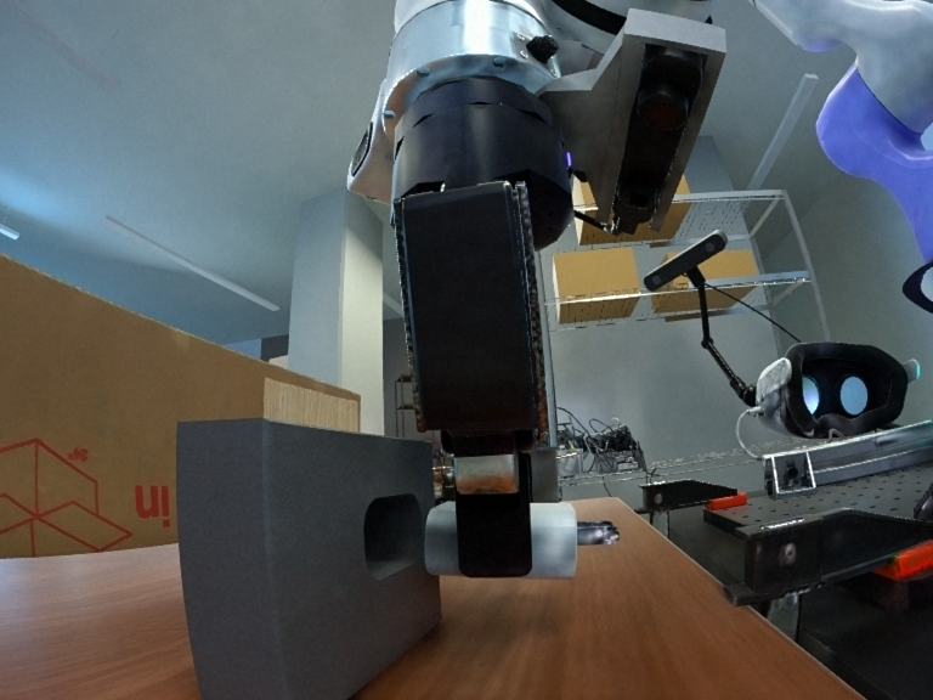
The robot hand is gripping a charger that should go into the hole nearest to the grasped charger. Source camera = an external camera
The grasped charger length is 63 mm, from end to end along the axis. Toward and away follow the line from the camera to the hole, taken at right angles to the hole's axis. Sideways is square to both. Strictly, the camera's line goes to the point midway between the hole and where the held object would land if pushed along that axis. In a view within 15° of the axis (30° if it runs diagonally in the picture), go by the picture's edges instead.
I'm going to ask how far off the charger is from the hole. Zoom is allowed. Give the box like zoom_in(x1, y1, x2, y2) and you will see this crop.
zoom_in(200, 310, 590, 700)
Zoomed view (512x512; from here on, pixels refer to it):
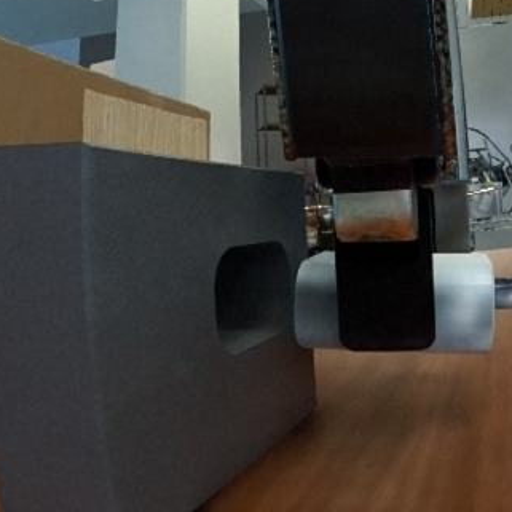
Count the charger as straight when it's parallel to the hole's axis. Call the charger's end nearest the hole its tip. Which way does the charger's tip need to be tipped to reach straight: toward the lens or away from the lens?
Away from the lens, by 8°.
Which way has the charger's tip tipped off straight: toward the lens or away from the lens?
Toward the lens, by 8°.
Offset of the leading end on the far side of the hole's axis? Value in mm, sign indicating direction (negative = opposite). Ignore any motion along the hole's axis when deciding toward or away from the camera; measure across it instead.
25
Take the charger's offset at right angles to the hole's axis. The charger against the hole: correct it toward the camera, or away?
toward the camera
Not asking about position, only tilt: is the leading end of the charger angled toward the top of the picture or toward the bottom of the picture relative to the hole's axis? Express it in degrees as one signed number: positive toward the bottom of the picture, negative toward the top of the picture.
-3
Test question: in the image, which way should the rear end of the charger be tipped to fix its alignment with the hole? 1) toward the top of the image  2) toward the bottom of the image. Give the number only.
1
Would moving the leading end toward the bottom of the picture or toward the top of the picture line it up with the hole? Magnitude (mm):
0 mm
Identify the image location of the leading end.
x=312, y=296
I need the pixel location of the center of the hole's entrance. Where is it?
x=257, y=293
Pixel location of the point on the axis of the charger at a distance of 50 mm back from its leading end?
x=498, y=300
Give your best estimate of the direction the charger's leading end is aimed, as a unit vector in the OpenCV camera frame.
[-0.99, 0.02, 0.17]
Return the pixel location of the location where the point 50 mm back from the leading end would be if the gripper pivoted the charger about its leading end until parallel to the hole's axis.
x=498, y=290
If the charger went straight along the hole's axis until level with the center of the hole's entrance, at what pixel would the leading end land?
x=297, y=295
